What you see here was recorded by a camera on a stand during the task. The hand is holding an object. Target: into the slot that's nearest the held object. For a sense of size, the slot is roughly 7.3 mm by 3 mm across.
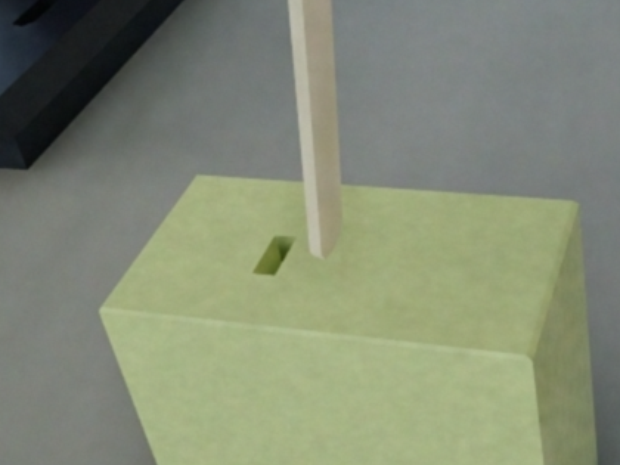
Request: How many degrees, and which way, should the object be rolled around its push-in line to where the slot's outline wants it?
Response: 6° counterclockwise.
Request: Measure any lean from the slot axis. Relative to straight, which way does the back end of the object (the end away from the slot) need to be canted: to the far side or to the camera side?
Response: Far side
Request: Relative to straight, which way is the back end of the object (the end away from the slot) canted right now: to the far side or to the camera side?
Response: Camera side
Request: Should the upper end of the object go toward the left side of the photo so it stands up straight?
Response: Yes
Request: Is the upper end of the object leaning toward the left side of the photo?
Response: No
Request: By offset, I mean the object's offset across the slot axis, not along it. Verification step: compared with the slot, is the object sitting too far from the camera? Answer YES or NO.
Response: NO
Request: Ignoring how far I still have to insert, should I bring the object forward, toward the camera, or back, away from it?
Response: I should bring it back.
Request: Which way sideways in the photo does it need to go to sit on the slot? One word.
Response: left
